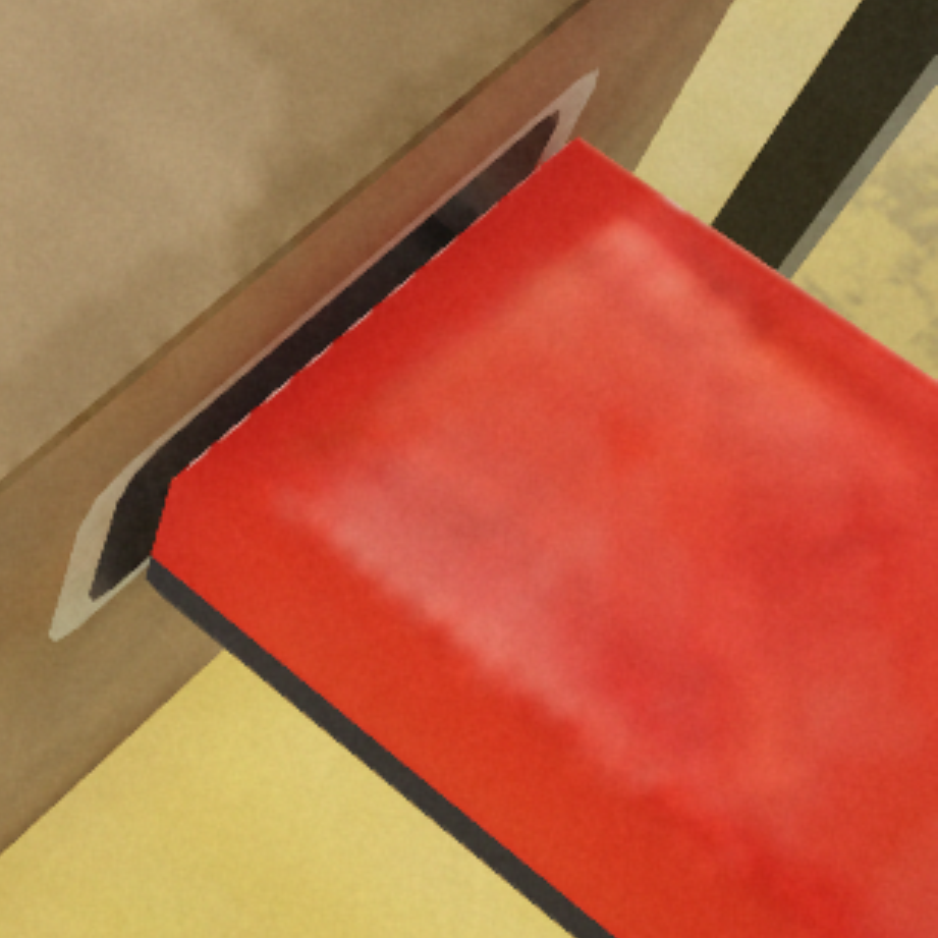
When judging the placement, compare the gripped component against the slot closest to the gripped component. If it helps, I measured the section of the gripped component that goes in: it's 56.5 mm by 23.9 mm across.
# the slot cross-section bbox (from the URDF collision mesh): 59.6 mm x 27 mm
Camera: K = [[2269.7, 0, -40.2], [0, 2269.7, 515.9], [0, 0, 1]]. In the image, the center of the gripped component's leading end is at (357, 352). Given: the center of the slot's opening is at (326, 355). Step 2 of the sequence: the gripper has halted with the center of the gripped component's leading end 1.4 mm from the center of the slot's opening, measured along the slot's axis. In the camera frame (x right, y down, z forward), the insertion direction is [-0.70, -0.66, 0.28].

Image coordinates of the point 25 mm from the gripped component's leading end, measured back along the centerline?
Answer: (577, 517)
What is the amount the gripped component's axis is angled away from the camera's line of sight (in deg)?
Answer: 76
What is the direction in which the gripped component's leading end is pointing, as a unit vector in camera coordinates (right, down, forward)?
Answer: [-0.72, -0.61, 0.33]
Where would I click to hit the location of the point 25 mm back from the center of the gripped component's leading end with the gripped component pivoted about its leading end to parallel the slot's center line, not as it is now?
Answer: (566, 532)
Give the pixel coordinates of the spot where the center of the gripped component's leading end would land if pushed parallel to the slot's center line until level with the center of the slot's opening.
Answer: (345, 342)
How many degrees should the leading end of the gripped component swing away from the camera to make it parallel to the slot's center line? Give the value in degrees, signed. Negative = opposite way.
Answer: -3
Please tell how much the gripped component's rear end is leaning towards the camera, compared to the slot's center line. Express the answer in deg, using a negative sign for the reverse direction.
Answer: 3
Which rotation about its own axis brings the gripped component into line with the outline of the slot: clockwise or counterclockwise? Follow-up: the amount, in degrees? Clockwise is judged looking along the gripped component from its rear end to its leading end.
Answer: 3 degrees counterclockwise
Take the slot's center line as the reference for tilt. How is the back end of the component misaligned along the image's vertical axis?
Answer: Tilted up
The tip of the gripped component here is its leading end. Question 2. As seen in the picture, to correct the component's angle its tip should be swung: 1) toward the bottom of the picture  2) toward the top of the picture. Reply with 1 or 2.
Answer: 2
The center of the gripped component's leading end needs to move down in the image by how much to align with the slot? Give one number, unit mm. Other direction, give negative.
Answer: 2.0
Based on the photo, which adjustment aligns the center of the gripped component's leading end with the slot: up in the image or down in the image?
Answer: down
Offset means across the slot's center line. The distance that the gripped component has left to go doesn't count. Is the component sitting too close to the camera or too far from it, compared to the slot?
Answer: Too far
